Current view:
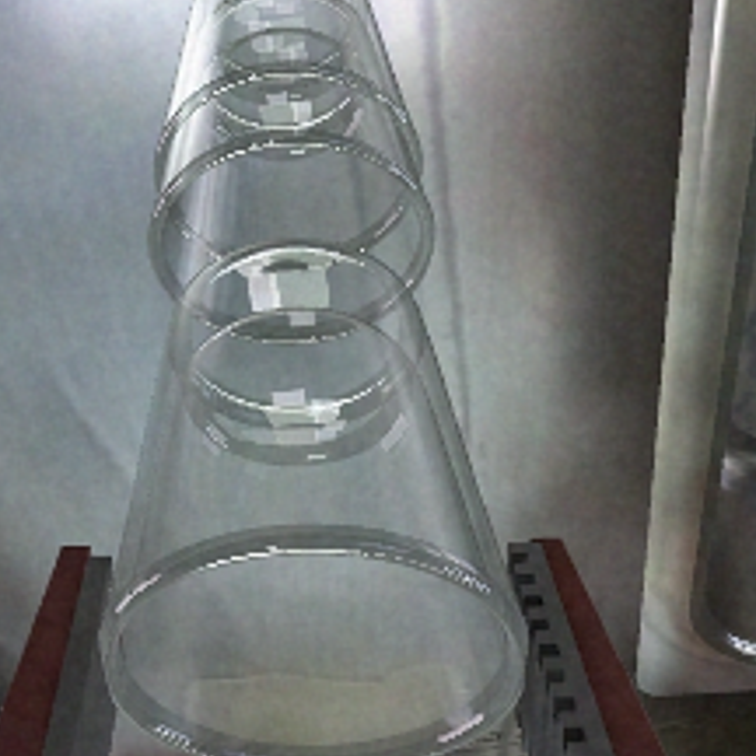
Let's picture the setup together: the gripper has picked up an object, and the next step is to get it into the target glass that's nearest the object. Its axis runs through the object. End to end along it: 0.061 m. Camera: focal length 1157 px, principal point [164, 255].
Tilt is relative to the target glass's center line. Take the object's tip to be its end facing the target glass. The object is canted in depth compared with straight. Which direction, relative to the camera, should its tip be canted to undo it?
Toward the camera

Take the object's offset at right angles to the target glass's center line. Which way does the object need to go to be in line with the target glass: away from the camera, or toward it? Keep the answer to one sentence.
It needs to go away from the camera.
